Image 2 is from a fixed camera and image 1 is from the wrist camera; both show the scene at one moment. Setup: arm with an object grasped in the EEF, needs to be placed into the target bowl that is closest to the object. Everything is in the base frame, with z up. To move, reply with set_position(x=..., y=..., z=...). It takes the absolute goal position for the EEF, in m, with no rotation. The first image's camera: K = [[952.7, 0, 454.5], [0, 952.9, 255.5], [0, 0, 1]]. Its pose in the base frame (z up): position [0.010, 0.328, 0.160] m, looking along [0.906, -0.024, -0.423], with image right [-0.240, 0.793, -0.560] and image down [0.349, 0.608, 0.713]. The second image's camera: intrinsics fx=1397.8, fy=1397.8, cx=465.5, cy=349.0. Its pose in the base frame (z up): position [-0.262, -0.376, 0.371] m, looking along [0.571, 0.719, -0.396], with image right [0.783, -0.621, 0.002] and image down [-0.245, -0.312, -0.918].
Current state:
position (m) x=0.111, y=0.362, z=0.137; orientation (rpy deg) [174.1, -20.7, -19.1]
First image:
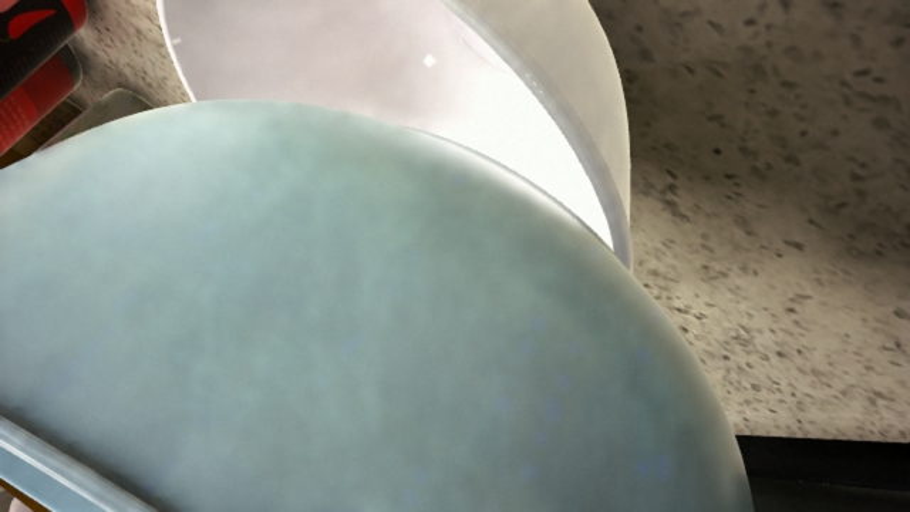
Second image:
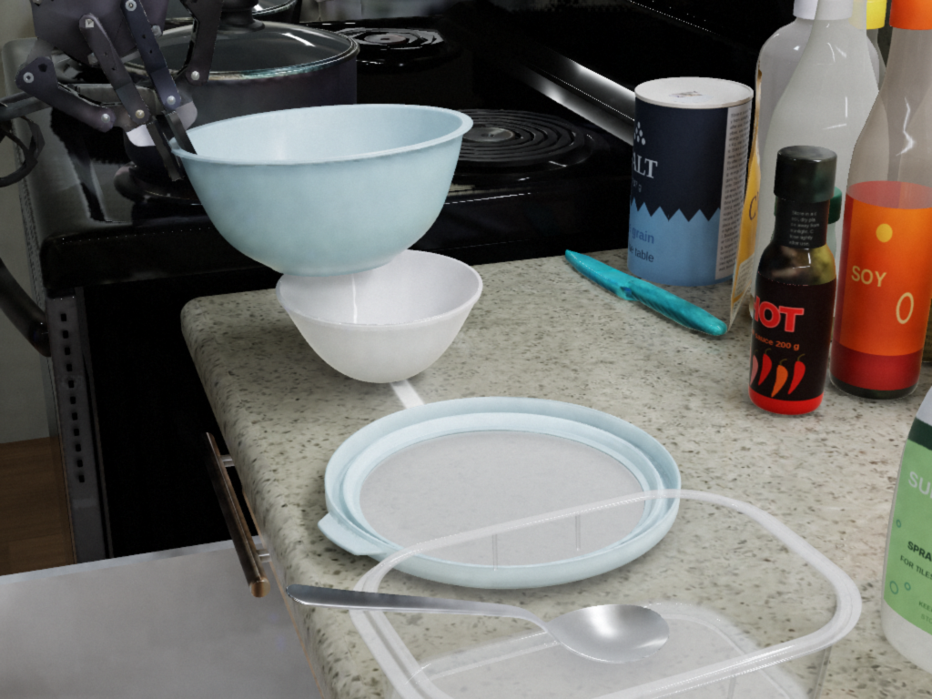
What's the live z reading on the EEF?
0.137 m
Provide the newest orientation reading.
[174.1, -20.7, -19.1]
